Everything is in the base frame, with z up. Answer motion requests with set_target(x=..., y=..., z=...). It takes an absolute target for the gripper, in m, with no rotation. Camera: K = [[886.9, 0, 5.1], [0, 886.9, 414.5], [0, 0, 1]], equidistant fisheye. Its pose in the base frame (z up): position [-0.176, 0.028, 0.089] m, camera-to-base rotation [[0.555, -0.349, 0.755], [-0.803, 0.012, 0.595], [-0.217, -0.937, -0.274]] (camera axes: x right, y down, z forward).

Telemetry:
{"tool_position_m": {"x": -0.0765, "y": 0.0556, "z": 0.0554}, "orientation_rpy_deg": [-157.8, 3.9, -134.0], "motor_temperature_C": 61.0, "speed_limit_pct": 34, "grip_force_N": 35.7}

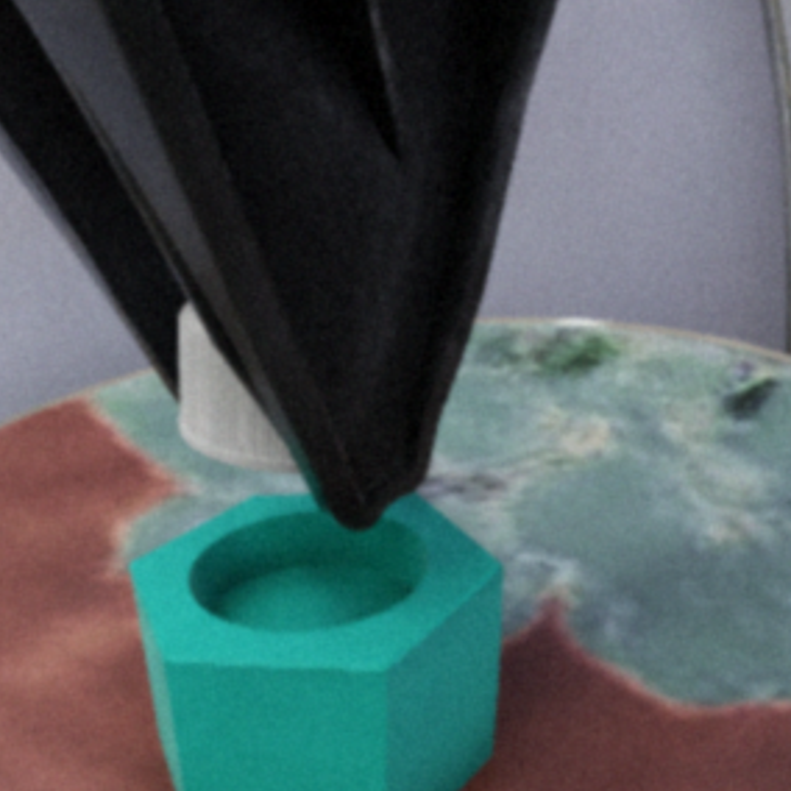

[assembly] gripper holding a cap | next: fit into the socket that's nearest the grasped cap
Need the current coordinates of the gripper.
{"x": -0.0765, "y": 0.0556, "z": 0.0554}
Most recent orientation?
[-157.8, 3.9, -134.0]
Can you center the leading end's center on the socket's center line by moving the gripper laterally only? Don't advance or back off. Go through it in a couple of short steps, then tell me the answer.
Now at {"x": -0.0765, "y": 0.0556, "z": 0.0554}
Move by {"x": -0.0010, "y": 0.0012, "z": 0.0000}
x: -0.0765 - 0.0010 = -0.0775
y: 0.0556 + 0.0012 = 0.0568
z: 0.0554 + 0.0000 = 0.0554
=> set_target(x=-0.0775, y=0.0568, z=0.0554)
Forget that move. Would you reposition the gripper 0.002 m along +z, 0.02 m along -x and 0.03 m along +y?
set_target(x=-0.0965, y=0.0856, z=0.0574)
